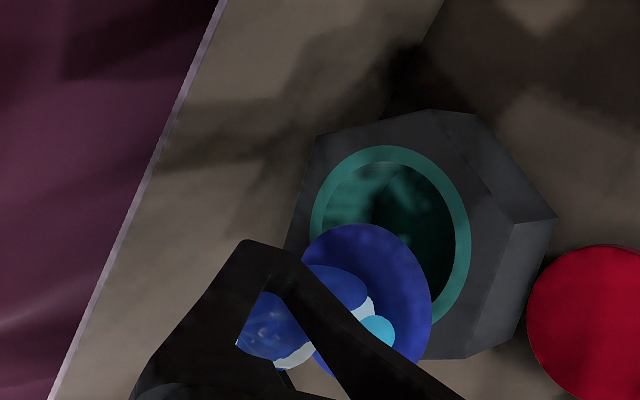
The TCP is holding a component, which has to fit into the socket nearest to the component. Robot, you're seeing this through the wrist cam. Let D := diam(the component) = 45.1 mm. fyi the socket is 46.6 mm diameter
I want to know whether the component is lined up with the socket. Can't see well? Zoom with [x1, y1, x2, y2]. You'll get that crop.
[150, 30, 520, 400]
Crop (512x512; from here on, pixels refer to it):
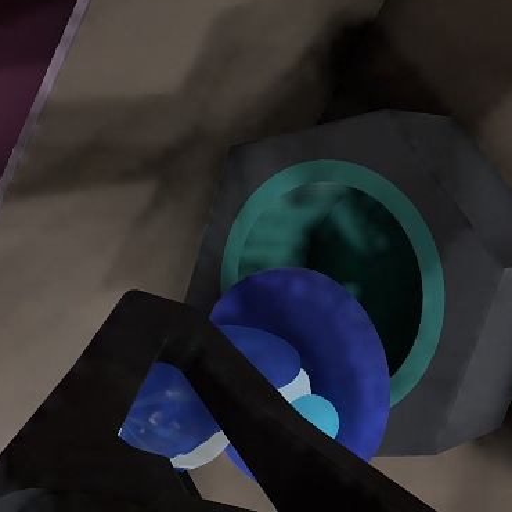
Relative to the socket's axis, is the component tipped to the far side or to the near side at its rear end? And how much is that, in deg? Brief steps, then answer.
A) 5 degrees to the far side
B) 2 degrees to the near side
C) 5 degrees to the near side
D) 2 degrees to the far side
If it were straight, the component would be seen about 35° from end-on
It's seen about 40° from end-on
Its rear end leans 40 - 35 = 5° to the far side, so its leading end points to the near side
Answer: A
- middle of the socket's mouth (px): [324, 291]
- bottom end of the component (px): [298, 378]
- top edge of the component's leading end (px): [277, 268]
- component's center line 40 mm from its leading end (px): [153, 412]
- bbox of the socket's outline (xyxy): [237, 182, 422, 400]
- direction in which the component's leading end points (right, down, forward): [0.67, -0.05, 0.74]
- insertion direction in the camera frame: [0.61, -0.03, 0.80]
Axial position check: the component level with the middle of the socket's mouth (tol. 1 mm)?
no
